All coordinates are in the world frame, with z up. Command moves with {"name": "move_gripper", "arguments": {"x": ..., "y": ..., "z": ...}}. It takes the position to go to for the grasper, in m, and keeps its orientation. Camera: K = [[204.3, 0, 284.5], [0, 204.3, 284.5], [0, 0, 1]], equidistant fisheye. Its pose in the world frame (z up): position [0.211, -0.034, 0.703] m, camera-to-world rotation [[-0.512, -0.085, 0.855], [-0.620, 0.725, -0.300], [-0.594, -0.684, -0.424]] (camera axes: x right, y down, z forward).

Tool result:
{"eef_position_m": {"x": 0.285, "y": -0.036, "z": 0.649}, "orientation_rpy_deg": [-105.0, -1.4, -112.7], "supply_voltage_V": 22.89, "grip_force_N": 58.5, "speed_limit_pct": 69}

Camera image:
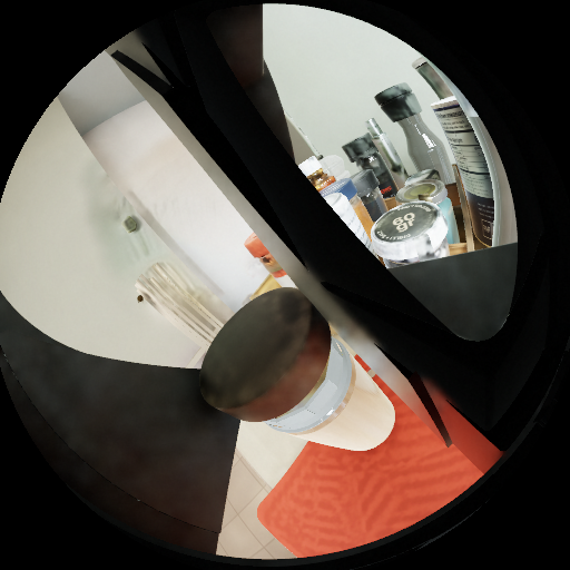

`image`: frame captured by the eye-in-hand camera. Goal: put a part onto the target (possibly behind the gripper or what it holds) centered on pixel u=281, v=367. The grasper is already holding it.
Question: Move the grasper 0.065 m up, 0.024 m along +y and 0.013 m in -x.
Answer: {"name": "move_gripper", "arguments": {"x": 0.272, "y": -0.012, "z": 0.714}}

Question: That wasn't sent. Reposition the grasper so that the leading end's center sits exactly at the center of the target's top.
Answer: {"name": "move_gripper", "arguments": {"x": 0.285, "y": -0.036, "z": 0.642}}
